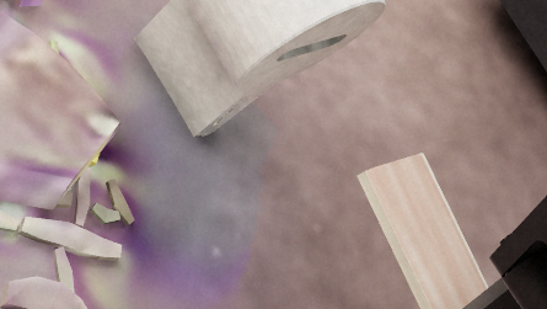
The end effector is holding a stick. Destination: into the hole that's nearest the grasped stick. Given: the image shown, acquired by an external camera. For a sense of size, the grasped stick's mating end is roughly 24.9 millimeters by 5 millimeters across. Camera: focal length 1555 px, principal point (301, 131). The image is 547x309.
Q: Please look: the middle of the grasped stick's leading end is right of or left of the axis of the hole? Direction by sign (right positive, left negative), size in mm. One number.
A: +2.2
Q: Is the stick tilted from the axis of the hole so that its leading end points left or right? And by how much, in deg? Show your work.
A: Leading end at (390, 164)
30 mm back along its center line: (444, 276)
If it were straight, that would be at (453, 271)
The difference has a component of 9.9 px left
At about 4.16 px/mm, that's 9.9 / 4.16 = 2.4 mm
Its rear end leans asin(2.4 / 30) = 5° that way, so its leading end points right
Answer: right, 5°
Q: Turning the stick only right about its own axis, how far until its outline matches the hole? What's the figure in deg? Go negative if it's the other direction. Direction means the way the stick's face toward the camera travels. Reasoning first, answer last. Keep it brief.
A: Across its leading end, its midline runs from (383, 168) to (398, 160)
Matched to the hole, that would run from (383, 168) to (397, 160)
So it's rolled about 2° right
Answer: -2
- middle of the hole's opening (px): (312, 47)
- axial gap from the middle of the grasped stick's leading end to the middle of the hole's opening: 35.6 mm
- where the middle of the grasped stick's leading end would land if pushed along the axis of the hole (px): (318, 40)
